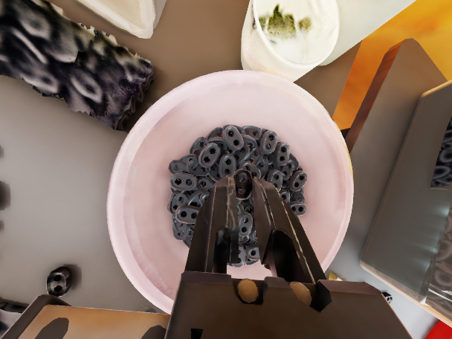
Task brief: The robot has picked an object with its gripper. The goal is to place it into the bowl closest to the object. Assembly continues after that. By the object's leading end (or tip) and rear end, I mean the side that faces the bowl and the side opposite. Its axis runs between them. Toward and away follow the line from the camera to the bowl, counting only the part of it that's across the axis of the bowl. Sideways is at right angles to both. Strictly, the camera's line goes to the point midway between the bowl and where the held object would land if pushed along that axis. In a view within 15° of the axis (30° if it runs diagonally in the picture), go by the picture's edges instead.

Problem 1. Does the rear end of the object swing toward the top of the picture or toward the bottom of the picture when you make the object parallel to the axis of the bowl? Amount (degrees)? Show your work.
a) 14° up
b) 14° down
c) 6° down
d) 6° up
Leading end at (241, 183)
10 mm back along its center line: (242, 185)
If it were straight, that would be at (247, 185)
The difference has a component of 1.7 px toward the bottom of the picture
At about 1.52 px/mm, that's 1.7 / 1.52 = 1.1 mm
Its rear end leans asin(1.1 / 10) = 6° that way, so its leading end points toward the top of the picture
So: d

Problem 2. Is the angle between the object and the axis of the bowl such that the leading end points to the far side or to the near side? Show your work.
Leading end at (241, 183)
10 mm back along its center line: (242, 185)
If it were straight, that would be at (247, 185)
The difference has a component of 3.7 px to the near side
At about 1.42 px/mm, that's 3.7 / 1.42 = 2.6 mm
Its rear end leans asin(2.6 / 10) = 15° that way, so its leading end points to the far side
So: Far side

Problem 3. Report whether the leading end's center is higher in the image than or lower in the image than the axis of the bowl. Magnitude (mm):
8.3 mm higher

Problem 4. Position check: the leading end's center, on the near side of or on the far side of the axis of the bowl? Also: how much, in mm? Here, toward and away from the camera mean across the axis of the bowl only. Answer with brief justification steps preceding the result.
Leading end at (241, 183), bowl at (255, 201)
Gap along the axis ≈ 4.4 mm
Pushed straight in, it lands at (239, 183)
Its miss has a component of 21.5 px to the near side
Scale that way ≈ 1.21 px/mm
Offset = 21.5 / 1.21 = 17.8 mm
So: 17.8 mm to the near side
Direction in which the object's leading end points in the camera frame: [0.05, -0.07, 1.00]
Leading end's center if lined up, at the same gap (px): (257, 202)
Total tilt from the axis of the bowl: 16°
